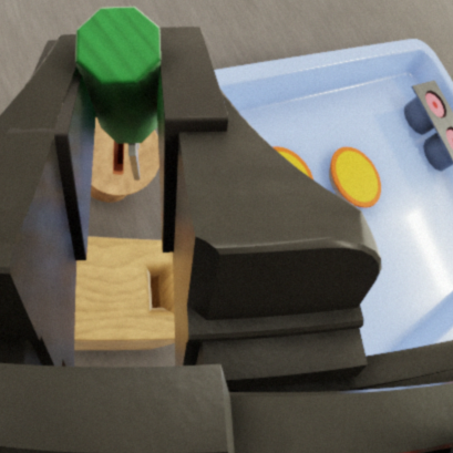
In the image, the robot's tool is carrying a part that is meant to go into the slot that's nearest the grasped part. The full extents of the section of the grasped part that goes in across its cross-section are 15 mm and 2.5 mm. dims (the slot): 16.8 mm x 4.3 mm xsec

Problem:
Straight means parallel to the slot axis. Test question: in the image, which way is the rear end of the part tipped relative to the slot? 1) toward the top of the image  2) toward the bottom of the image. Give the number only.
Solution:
1
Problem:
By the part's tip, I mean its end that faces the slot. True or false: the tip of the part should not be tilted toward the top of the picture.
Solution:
False
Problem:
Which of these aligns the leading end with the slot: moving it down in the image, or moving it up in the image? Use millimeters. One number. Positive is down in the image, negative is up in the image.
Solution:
-2
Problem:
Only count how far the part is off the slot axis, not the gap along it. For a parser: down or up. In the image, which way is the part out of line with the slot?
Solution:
down
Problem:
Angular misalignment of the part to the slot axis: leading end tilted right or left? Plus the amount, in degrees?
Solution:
1° right
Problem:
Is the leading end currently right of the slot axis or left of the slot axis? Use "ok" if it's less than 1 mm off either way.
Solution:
right
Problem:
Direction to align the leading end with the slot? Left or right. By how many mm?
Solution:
9 mm left
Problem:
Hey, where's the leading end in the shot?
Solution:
[136, 162]
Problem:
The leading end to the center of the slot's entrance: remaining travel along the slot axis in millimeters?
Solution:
Hard to tell from nearly end-on: probably 14 to 40 mm. A side view would settle it.
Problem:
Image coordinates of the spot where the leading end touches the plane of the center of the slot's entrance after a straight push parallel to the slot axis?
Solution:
[137, 157]
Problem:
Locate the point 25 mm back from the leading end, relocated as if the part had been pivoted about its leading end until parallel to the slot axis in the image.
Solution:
[136, 168]
